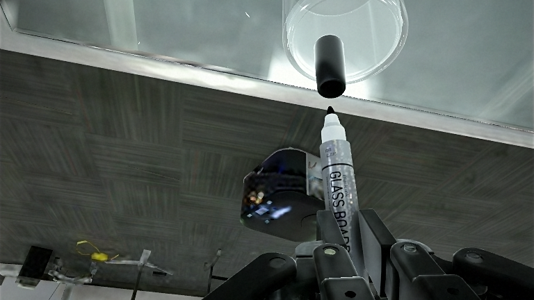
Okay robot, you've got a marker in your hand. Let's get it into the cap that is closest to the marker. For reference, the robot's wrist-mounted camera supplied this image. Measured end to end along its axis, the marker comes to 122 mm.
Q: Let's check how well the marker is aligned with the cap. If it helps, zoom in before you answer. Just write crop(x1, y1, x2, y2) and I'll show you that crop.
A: crop(290, 50, 390, 150)
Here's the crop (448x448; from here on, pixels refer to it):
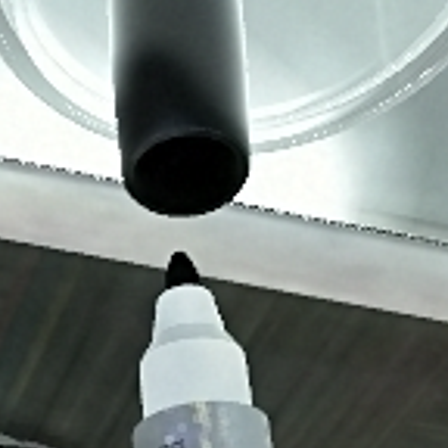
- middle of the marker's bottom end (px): (179, 253)
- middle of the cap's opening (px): (186, 174)
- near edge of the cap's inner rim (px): (183, 135)
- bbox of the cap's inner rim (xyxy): [132, 135, 240, 212]
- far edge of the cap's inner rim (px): (188, 211)
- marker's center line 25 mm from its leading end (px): (200, 437)
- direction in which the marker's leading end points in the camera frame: [-0.03, -0.91, 0.42]
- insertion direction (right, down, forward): [0.05, -0.81, 0.58]
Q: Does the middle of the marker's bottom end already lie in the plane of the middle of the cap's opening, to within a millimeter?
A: no
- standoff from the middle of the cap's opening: 12 mm
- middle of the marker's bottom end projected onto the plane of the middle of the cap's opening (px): (174, 185)
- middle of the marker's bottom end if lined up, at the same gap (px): (191, 242)
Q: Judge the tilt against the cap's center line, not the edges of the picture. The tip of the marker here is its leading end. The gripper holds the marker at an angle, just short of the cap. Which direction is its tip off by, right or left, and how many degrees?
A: Left, 2 degrees
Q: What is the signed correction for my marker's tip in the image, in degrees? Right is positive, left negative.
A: 2°
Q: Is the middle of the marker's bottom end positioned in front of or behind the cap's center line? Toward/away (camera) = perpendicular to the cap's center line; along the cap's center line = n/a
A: behind
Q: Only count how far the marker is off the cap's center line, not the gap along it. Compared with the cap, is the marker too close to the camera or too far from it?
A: Too far
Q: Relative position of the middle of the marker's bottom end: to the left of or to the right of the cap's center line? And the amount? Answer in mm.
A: left, 2 mm
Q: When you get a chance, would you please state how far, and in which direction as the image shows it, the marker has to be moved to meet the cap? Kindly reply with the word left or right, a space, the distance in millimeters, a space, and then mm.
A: right 2 mm
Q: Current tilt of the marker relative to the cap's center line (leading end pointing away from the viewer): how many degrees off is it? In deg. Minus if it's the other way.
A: -11
